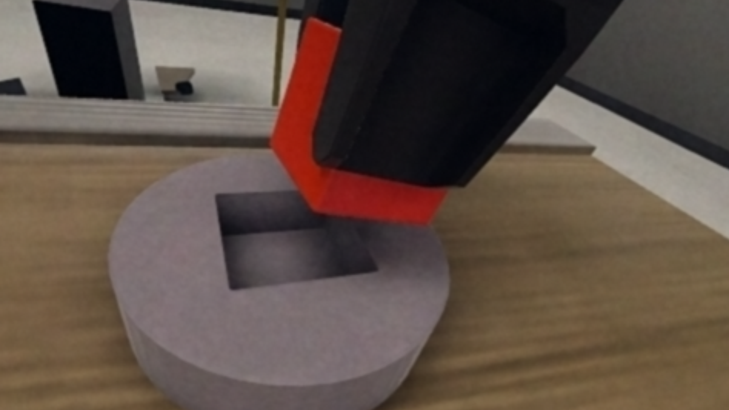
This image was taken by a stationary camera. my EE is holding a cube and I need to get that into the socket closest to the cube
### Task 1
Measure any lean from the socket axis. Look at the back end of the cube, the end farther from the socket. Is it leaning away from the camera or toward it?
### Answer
Away
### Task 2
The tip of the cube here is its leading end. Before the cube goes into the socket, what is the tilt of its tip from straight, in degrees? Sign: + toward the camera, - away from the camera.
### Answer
+9.7°
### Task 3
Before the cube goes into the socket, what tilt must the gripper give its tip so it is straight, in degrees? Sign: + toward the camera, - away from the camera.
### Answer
-9.7°
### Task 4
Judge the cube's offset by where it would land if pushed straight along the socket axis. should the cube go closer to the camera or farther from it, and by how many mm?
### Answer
closer to the camera, 7 mm
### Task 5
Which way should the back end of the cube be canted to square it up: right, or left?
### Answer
It should be canted left.
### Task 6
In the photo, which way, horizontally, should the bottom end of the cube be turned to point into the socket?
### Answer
Right
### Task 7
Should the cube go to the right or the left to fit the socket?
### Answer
It should go to the left.
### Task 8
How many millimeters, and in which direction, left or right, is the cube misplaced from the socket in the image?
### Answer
10 mm, right
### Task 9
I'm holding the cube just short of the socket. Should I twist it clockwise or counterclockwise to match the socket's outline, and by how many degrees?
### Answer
Clockwise, 4.1 degrees.
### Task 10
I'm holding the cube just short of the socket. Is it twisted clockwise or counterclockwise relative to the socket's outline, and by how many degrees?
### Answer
Counterclockwise, 4.1 degrees.
